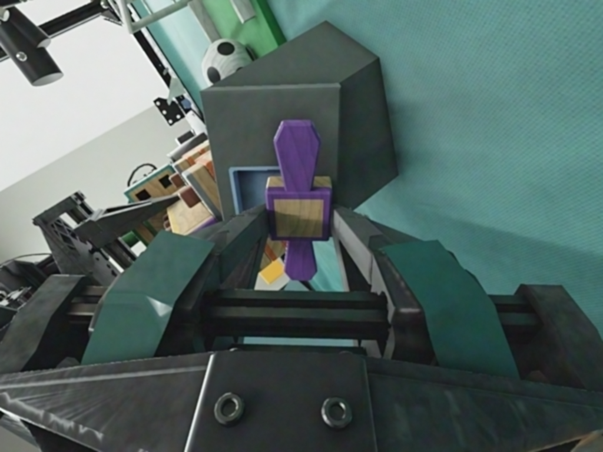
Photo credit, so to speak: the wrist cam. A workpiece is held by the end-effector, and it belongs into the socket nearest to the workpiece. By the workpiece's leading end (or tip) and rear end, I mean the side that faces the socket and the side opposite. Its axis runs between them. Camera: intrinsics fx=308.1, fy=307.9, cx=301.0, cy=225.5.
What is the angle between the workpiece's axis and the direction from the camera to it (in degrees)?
35
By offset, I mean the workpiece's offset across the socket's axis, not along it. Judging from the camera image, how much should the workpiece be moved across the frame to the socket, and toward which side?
17.8 mm toward the left
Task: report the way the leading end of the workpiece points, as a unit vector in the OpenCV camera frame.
[0.03, -0.63, 0.77]
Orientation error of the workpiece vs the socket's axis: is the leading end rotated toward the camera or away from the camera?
toward
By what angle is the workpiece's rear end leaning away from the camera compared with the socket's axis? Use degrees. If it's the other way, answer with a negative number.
8
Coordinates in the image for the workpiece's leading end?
[300, 201]
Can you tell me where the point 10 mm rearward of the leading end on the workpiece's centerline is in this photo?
[299, 212]
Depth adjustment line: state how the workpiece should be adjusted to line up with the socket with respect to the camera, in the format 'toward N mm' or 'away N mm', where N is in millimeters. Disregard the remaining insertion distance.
away 4.8 mm
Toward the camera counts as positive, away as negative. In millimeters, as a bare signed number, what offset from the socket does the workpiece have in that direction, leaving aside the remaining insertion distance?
4.8
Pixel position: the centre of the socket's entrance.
[267, 199]
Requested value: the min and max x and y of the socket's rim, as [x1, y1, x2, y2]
[232, 169, 299, 225]
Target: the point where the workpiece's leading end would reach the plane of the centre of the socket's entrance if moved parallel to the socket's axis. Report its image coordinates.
[300, 197]
